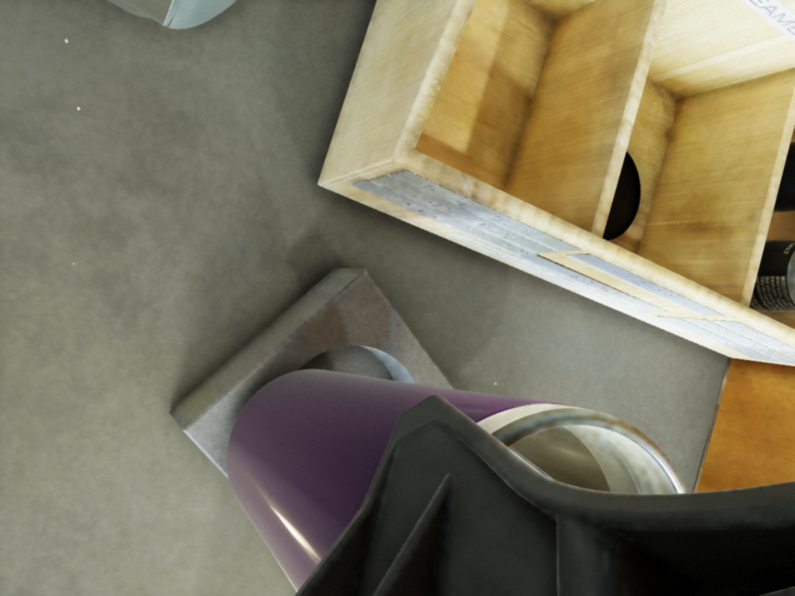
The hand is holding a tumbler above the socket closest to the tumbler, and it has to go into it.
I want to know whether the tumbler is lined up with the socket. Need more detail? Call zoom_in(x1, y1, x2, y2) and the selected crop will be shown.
zoom_in(30, 126, 500, 596)
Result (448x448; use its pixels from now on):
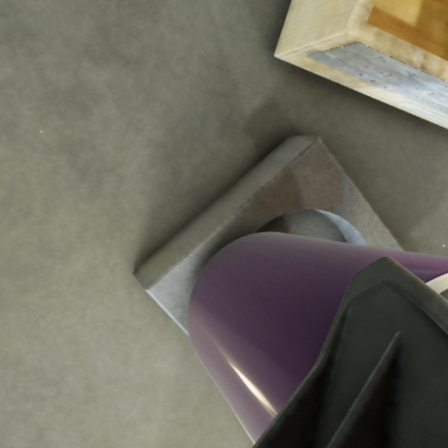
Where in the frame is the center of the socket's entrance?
[305, 287]
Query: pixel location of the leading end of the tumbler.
[264, 309]
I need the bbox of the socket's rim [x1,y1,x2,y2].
[228, 209, 375, 366]
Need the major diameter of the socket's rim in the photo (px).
161 px
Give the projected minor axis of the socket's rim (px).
142 px
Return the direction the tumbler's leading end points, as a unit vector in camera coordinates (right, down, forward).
[-0.45, -0.02, 0.89]
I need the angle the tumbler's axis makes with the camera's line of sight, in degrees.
24 degrees
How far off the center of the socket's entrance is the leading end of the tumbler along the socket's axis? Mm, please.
5.7 mm
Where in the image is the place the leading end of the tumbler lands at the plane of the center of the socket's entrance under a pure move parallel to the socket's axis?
[260, 306]
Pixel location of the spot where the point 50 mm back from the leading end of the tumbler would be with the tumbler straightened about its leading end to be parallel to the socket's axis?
[309, 341]
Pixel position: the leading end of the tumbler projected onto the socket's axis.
[310, 290]
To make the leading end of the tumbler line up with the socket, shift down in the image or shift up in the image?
Up
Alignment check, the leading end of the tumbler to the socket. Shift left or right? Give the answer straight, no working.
Right
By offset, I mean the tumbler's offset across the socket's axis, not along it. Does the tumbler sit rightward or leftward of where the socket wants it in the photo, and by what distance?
Leftward, 21.5 mm
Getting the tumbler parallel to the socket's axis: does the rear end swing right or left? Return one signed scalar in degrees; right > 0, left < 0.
-1
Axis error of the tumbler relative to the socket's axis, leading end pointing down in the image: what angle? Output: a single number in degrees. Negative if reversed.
1
